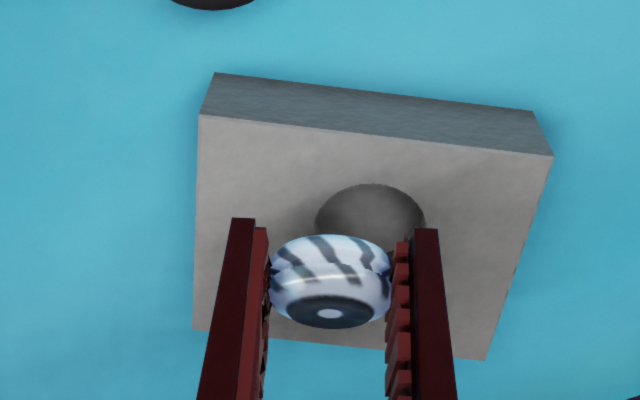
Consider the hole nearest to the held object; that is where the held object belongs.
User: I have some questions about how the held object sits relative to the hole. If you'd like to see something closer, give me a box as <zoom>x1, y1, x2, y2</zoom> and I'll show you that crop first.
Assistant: <zoom>180, 60, 500, 380</zoom>
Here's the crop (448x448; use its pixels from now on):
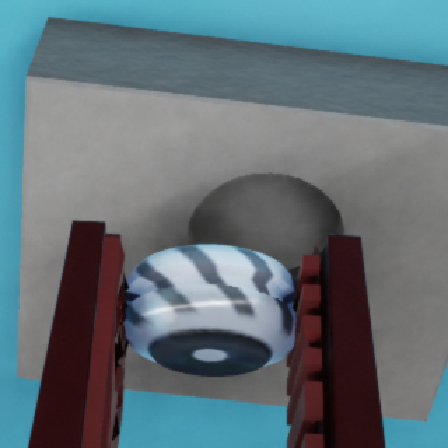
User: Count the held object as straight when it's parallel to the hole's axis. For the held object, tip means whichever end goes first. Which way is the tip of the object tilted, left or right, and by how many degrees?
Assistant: Right, 2 degrees
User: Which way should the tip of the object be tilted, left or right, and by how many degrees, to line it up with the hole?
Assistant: Left, 2 degrees
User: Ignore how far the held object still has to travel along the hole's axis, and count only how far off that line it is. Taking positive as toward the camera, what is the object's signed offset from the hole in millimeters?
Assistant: +9 mm
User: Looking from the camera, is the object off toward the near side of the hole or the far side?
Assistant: Near side
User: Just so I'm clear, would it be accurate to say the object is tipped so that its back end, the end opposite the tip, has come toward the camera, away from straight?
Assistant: No
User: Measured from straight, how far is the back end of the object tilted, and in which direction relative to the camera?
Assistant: 27°, away from the camera
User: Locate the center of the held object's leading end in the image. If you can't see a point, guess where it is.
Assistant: [213, 269]
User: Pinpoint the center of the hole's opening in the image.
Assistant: [265, 239]
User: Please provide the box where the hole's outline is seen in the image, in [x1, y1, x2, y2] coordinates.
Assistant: [186, 172, 344, 301]
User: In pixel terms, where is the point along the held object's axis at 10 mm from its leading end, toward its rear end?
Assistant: [210, 341]
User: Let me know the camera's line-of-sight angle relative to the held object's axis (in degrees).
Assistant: 64
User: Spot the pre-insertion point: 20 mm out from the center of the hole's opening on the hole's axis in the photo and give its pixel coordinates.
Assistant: [269, 326]
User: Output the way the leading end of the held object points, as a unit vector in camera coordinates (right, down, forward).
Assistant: [0.04, -0.86, 0.50]
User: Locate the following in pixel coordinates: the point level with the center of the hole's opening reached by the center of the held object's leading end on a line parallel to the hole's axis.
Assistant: [214, 191]
